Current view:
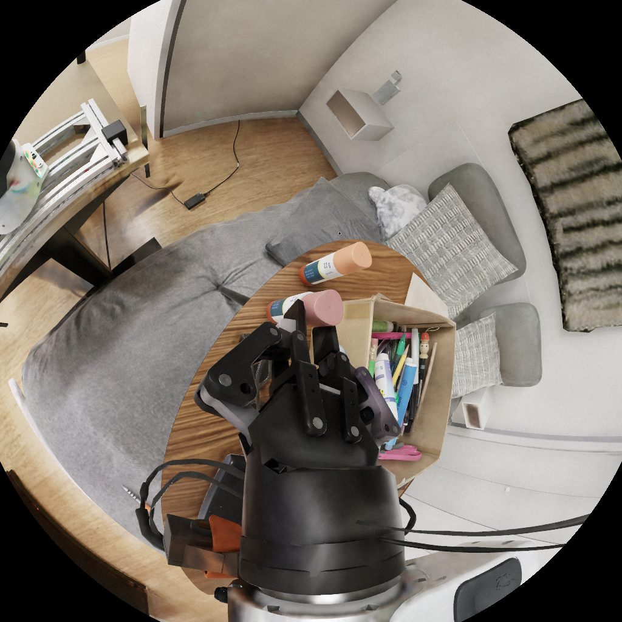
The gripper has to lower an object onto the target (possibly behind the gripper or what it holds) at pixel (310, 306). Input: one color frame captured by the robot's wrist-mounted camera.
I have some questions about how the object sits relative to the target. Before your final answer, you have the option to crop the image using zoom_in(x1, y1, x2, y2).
zoom_in(240, 270, 340, 370)
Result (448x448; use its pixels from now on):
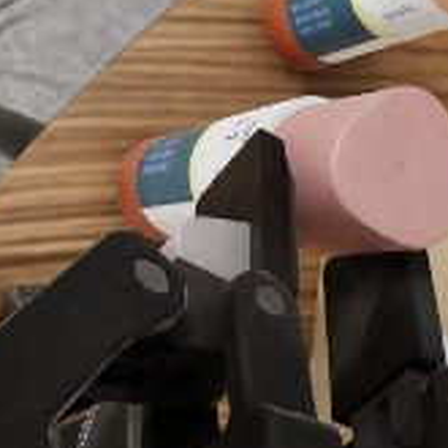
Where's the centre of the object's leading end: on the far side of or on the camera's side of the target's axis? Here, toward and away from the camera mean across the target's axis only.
Camera's side
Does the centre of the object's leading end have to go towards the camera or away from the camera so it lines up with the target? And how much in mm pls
Away, 11 mm
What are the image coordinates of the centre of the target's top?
(317, 162)
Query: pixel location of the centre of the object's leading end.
(325, 179)
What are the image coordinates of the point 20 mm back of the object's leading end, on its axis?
(389, 170)
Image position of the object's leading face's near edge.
(260, 190)
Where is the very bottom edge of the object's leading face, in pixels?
(337, 255)
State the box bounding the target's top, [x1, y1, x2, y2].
[258, 96, 371, 228]
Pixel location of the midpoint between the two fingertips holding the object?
(308, 207)
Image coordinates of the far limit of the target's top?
(371, 154)
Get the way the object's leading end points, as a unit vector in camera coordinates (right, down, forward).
[-0.52, 0.08, 0.85]
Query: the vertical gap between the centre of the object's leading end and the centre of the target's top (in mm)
19 mm
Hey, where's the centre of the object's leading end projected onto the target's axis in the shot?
(370, 153)
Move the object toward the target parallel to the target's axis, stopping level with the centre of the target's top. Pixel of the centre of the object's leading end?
(275, 186)
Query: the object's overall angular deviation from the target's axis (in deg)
0 deg
